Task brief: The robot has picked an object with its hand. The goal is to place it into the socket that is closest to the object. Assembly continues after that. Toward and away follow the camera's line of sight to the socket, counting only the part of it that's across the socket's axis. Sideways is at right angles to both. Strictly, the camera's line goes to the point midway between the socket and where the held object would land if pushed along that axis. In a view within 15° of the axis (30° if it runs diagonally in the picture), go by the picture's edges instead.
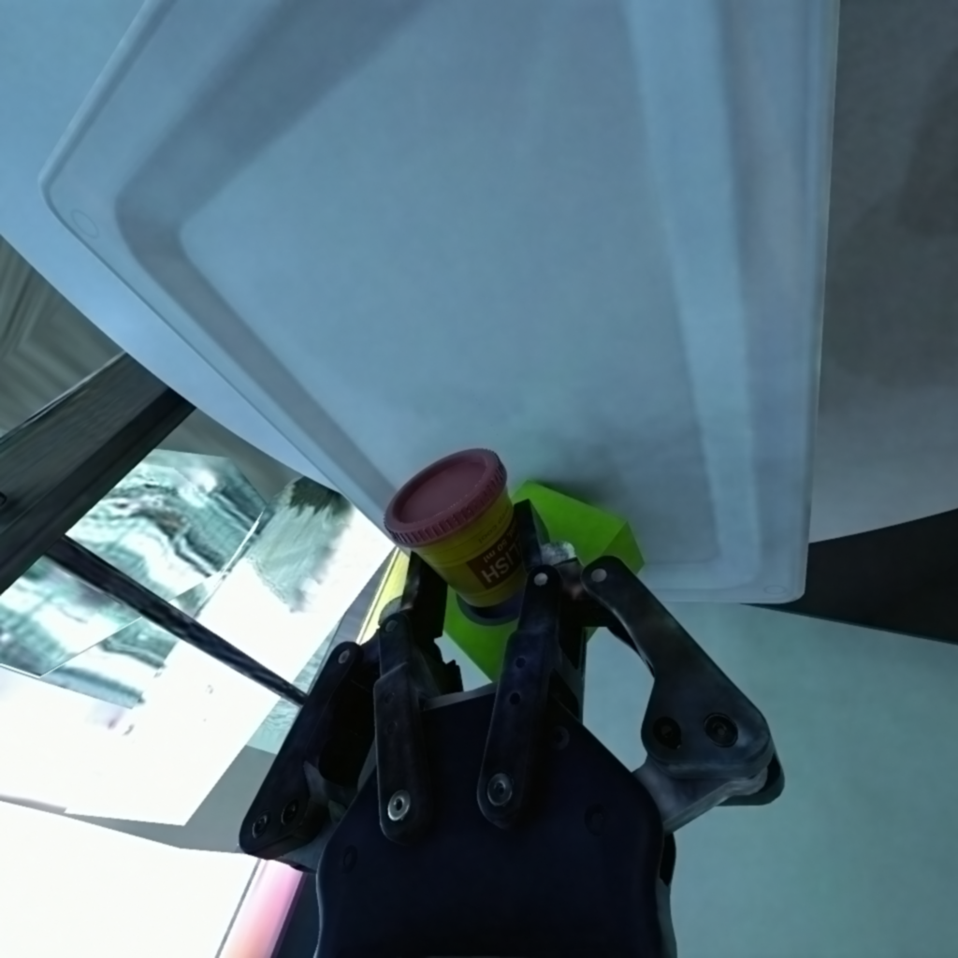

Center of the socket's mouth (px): (500, 577)
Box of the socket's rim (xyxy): [462, 540, 540, 618]
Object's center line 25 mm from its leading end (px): (469, 533)
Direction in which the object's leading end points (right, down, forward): [0.46, 0.77, 0.44]
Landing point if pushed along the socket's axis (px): (511, 591)
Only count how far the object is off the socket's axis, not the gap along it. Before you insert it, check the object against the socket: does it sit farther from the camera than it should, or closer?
Closer
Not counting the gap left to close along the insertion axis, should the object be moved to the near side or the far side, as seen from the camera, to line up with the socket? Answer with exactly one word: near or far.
far
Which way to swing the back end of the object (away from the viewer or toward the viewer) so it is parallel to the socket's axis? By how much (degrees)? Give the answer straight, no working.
11° toward
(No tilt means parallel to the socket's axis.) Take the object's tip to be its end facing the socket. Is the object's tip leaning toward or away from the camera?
It's leaning toward the camera.
